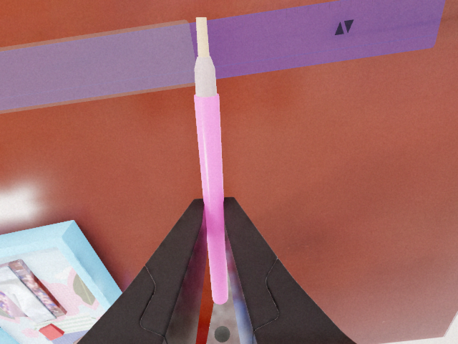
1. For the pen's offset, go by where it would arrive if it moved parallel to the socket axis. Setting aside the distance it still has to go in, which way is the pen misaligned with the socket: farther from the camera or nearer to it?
Nearer
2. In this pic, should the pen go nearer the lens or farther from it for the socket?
Farther
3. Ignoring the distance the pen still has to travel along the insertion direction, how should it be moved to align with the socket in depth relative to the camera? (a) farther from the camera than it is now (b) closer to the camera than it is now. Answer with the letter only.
a
